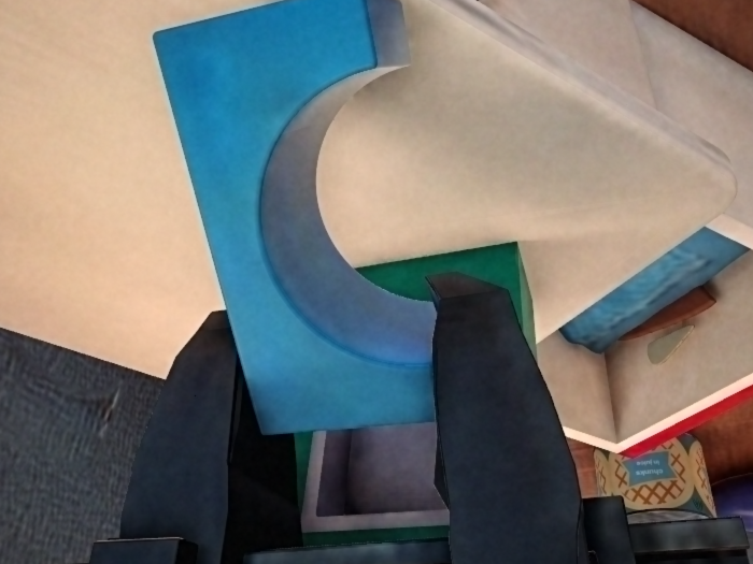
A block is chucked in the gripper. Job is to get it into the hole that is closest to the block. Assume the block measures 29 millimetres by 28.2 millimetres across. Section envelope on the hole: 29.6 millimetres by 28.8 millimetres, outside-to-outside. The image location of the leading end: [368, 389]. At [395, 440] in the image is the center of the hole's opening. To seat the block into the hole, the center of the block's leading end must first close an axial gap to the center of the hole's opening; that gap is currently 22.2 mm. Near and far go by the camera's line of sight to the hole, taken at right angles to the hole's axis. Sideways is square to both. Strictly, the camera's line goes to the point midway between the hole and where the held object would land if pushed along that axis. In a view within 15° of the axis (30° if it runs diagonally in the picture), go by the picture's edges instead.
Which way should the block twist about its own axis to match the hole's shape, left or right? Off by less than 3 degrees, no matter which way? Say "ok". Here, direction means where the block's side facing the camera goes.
ok
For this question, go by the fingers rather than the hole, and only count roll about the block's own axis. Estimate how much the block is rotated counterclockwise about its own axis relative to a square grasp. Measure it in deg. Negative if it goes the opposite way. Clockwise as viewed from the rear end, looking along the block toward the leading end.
0
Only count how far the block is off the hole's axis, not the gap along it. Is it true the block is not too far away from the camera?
Yes
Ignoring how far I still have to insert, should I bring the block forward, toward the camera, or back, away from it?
I should bring it back.
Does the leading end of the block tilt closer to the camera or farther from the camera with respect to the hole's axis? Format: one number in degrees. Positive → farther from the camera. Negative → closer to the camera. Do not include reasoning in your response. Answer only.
-28
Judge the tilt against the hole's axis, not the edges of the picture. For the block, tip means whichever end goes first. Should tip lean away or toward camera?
away
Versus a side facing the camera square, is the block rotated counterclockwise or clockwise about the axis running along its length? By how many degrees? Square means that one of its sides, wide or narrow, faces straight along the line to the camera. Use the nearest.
18 degrees clockwise
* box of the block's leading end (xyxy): [259, 347, 462, 437]
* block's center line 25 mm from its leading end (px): [337, 246]
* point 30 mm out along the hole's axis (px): [339, 356]
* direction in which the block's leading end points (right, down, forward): [0.19, 0.94, 0.29]
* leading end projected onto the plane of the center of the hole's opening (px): [406, 448]
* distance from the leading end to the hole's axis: 3 mm
